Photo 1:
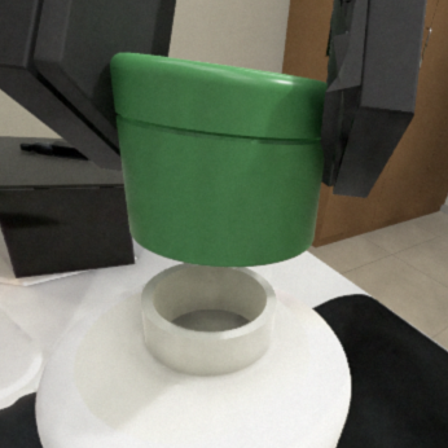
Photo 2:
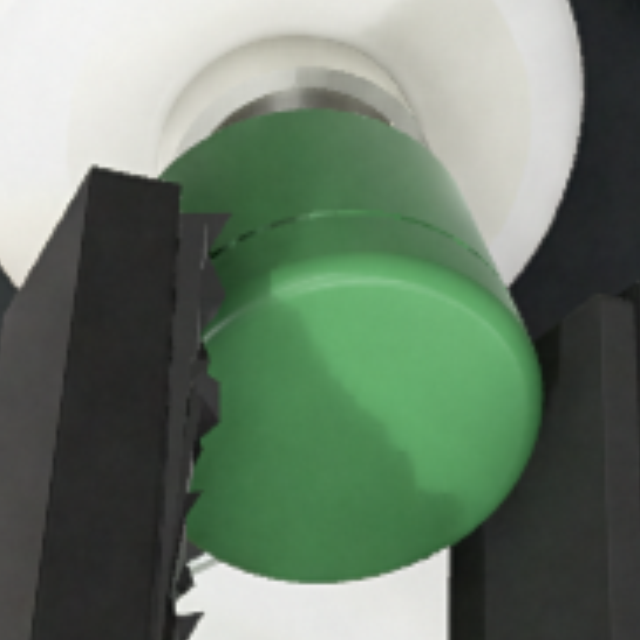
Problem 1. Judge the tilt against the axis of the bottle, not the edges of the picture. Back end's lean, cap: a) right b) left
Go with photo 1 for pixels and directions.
b

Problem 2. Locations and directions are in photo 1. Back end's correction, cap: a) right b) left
a

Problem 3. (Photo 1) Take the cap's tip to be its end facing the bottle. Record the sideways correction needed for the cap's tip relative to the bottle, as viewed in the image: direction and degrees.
Left, 2°

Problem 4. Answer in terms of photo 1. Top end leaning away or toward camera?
away

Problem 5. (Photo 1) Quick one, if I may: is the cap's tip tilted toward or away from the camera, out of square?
Toward

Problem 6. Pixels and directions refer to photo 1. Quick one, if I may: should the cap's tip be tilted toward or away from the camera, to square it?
Away

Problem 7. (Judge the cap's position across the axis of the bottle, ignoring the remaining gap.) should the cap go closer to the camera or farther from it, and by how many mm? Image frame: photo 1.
closer to the camera, 1.1 mm

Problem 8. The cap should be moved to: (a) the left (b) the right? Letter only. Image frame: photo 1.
a

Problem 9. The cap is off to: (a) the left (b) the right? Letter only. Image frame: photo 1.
b

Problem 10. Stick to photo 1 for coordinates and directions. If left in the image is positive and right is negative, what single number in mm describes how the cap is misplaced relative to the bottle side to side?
-2.3 mm
